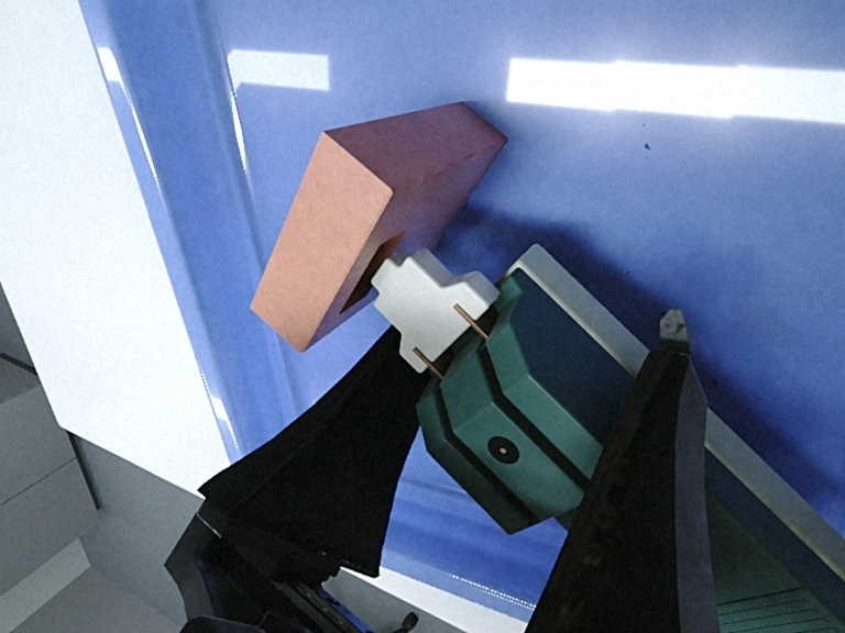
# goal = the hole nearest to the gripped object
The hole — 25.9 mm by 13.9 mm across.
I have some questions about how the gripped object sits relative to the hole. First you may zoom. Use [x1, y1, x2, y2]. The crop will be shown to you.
[300, 130, 650, 480]
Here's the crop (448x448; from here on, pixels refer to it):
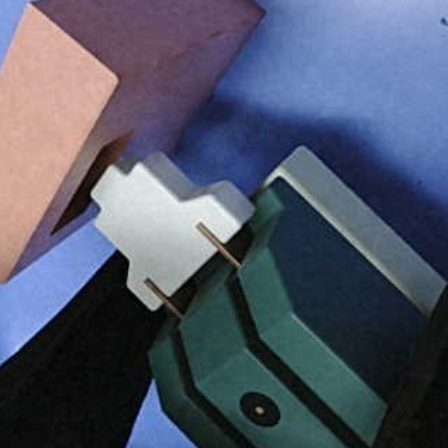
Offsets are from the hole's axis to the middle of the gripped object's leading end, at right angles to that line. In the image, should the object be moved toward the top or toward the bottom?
Bottom
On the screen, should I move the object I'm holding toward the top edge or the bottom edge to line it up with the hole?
bottom
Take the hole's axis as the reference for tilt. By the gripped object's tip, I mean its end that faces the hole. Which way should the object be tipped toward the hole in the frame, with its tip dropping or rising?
dropping
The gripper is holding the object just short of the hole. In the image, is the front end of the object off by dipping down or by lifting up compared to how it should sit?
up
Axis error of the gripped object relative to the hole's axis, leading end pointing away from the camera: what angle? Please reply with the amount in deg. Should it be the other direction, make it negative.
-1
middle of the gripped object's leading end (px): [109, 172]
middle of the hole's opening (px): [92, 183]
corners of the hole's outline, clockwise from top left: [101, 147], [138, 125], [85, 211], [48, 238]
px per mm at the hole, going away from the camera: 1.1
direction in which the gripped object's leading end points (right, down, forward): [-0.71, -0.70, 0.06]
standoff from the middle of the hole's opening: 1.3 mm
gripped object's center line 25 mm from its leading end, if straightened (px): [204, 254]
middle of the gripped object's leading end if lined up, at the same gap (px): [97, 187]
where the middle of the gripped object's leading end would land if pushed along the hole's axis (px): [105, 168]
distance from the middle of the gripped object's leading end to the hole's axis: 3.9 mm
